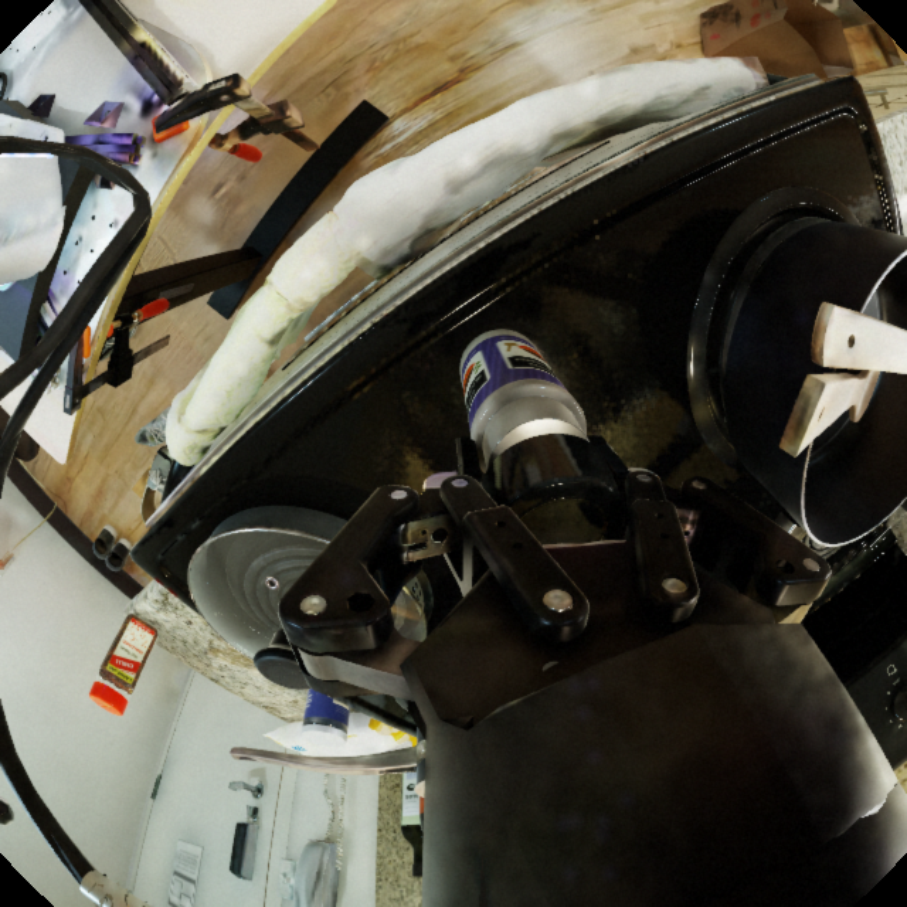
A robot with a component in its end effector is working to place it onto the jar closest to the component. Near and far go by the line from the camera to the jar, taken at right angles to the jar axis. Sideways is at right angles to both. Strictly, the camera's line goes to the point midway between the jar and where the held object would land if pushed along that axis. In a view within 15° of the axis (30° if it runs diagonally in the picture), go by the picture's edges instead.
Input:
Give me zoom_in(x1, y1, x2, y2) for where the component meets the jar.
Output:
zoom_in(450, 360, 640, 550)
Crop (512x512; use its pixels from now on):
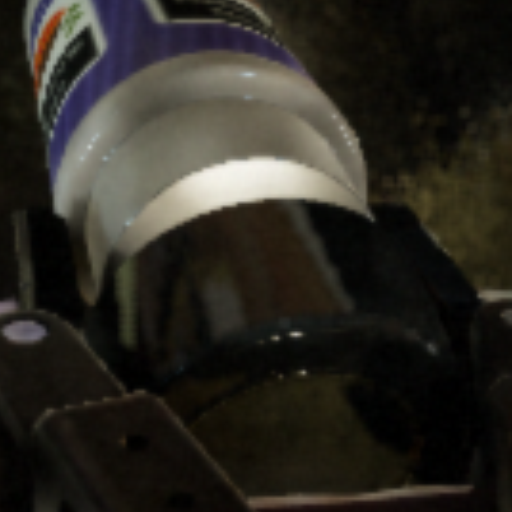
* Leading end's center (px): (256, 339)
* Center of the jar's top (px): (244, 288)
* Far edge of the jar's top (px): (284, 392)
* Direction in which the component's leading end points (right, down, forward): [-0.03, -0.62, 0.78]
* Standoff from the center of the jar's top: 8 mm
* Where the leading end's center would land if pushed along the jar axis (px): (243, 306)
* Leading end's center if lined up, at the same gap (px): (257, 320)

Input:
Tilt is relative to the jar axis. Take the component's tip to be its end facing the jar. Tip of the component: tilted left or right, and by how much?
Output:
Right by 3°

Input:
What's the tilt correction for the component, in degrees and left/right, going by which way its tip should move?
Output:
3° left

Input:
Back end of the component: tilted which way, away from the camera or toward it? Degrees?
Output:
Away from the camera, 7°

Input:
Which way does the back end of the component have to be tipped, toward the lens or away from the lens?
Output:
Toward the lens

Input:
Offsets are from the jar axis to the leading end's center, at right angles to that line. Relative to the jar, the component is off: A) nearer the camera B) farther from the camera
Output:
B
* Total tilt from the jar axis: 8°
